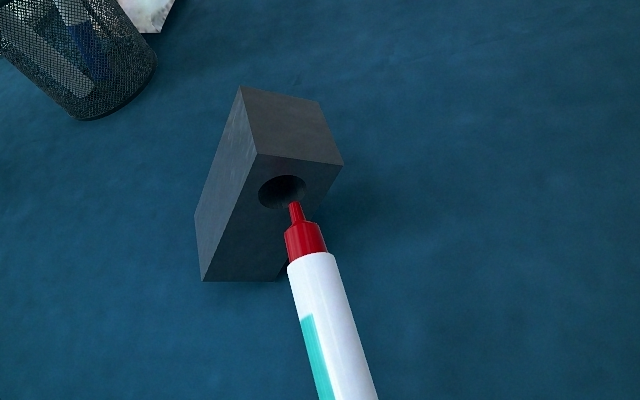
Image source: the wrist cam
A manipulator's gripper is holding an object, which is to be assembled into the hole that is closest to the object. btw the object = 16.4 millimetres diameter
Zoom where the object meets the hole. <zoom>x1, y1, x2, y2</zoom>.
<zoom>140, 110, 430, 400</zoom>
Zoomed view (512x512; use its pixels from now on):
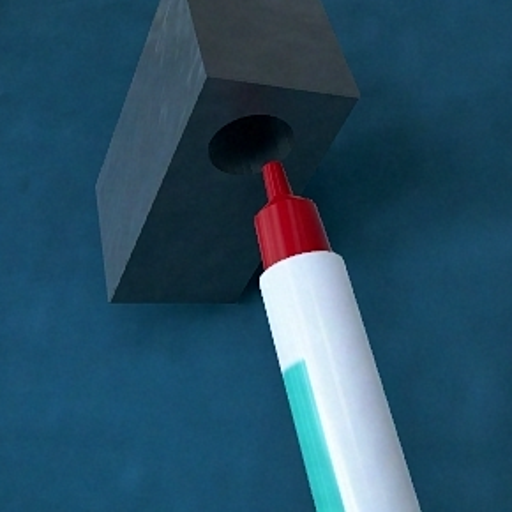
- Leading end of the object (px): (271, 165)
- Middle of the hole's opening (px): (251, 146)
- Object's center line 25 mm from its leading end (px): (303, 279)
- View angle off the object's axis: 61.9°
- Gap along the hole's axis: 6.5 mm
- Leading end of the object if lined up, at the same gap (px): (258, 169)
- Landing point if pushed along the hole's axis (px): (264, 142)
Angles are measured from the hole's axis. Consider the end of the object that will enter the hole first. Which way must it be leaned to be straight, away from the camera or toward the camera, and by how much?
Away from the camera, 11.0°
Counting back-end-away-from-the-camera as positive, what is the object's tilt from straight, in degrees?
11.0 degrees
